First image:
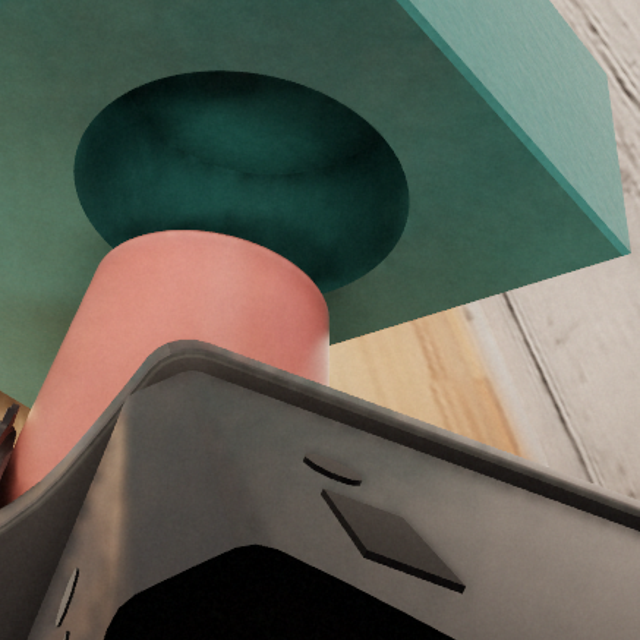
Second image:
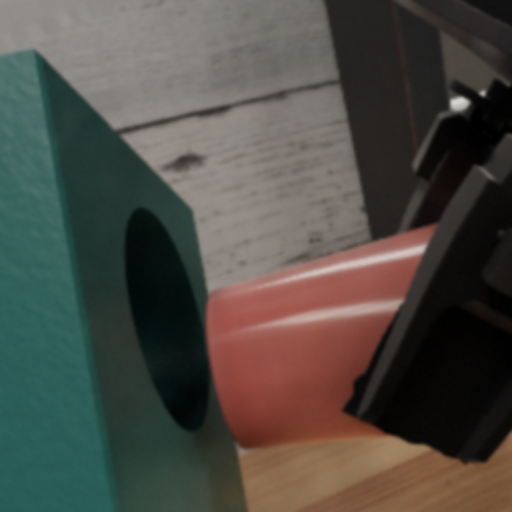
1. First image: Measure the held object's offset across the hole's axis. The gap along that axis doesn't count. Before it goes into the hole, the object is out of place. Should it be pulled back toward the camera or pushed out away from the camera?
Pulled back
